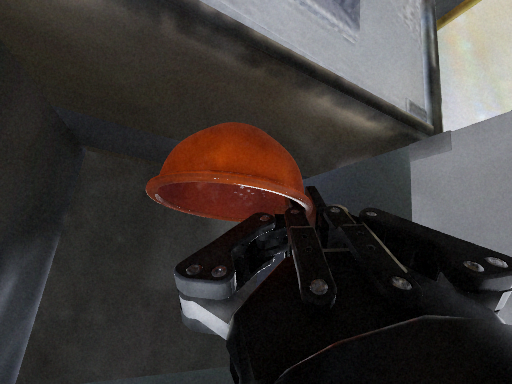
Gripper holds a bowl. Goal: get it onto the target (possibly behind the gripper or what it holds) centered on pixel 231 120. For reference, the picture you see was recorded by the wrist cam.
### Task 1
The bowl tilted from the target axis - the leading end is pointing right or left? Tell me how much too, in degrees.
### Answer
1° left

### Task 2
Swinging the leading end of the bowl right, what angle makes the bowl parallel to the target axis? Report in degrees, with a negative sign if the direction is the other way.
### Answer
1

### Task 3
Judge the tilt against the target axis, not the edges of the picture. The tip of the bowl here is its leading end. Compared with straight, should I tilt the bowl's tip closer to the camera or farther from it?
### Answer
Closer to the camera.

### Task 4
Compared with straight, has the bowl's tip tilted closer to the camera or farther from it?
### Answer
Farther from the camera.

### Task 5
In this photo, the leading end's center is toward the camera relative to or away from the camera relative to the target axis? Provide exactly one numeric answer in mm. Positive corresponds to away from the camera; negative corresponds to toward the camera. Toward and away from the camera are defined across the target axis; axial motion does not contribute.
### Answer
-8.3

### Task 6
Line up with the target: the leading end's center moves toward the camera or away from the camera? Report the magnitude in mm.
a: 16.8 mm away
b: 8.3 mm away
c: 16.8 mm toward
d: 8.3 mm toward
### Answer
b
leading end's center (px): (239, 140)
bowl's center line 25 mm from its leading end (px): (235, 170)
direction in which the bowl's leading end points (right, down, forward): [0.09, -0.95, 0.30]
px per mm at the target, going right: 1.2
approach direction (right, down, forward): [0.12, -0.97, 0.22]

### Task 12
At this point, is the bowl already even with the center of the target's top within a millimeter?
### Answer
no
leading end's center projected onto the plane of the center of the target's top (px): (243, 117)
